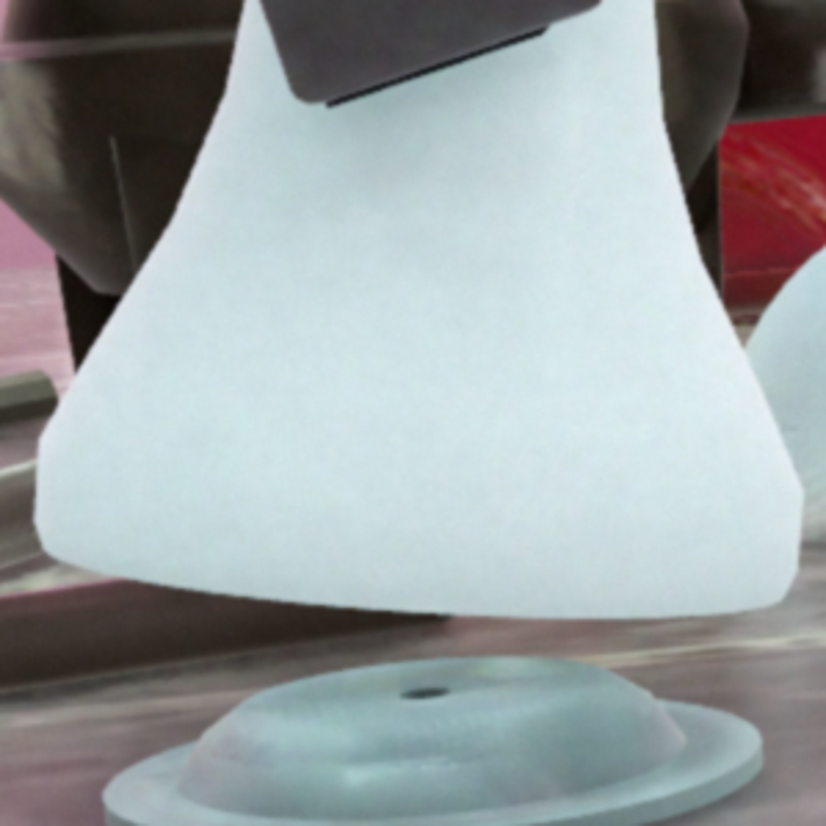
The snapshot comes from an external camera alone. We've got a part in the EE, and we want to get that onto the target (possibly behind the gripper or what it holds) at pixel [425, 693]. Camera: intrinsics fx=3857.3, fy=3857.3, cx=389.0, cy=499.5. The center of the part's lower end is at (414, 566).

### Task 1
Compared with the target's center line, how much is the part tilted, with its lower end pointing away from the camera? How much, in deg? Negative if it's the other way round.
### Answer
-2
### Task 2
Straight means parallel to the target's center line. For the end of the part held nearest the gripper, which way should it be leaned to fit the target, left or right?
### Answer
left
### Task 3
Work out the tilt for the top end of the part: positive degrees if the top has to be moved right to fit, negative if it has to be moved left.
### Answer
-9°
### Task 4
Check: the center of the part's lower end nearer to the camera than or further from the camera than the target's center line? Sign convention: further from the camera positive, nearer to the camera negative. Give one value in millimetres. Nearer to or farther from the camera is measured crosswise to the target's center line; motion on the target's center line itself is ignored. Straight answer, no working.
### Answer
0
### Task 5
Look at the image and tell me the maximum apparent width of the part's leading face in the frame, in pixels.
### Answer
759
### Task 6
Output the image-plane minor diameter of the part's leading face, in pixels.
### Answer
85
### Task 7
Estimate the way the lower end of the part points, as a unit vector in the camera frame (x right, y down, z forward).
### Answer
[-0.06, 0.99, 0.09]
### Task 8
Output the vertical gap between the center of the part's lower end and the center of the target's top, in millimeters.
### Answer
10
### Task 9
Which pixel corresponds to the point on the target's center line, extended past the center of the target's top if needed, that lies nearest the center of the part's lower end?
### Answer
(413, 566)
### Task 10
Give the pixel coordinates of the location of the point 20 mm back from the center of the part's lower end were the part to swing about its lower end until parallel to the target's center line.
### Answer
(390, 305)
